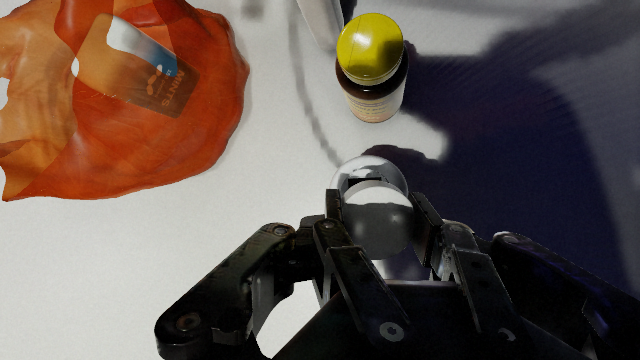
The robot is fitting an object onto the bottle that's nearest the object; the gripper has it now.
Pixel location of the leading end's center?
(371,212)
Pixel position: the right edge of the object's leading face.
(404,210)
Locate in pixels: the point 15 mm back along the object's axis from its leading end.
(376,223)
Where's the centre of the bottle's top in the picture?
(365,194)
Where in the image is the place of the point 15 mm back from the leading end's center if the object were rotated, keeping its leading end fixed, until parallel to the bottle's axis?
(369,214)
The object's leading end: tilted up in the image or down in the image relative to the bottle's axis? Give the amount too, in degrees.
up, 18 degrees
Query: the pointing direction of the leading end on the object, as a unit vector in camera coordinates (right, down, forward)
[0.00, -0.27, 0.96]
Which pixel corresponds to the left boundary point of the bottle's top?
(339,194)
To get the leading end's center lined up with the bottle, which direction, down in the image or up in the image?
up
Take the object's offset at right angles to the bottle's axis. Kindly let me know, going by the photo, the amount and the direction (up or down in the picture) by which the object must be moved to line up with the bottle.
Up, 9.5 mm
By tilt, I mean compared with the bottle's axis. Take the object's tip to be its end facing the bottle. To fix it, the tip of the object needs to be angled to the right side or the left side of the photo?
It needs to be angled to the right side.
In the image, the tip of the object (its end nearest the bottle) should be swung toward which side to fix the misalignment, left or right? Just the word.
right
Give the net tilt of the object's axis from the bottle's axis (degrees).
22 degrees
